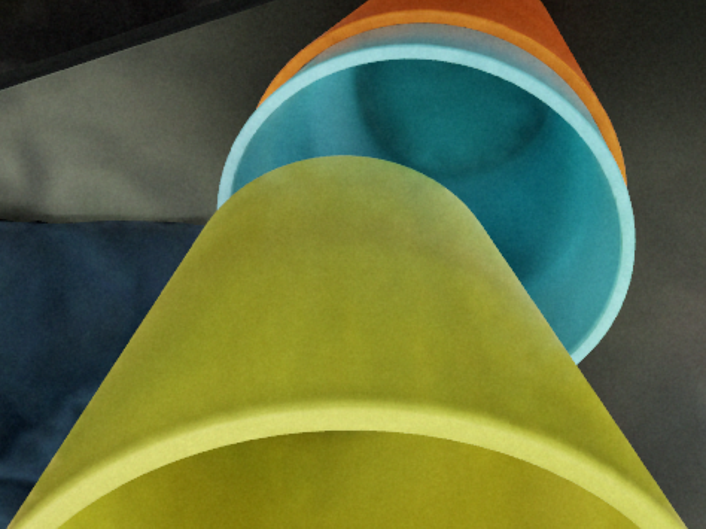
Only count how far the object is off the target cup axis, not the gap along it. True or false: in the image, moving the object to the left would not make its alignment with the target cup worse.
False
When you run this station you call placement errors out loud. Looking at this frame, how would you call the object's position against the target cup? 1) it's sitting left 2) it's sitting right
1
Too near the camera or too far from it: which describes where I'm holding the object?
Too far from it.
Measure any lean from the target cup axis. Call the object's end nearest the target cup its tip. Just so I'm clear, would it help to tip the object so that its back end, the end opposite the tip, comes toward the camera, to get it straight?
No
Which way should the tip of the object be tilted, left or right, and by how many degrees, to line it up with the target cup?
Right, 10 degrees
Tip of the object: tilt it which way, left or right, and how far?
10° to the right
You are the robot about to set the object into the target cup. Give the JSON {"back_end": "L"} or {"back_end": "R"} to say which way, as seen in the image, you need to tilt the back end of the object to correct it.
{"back_end": "L"}
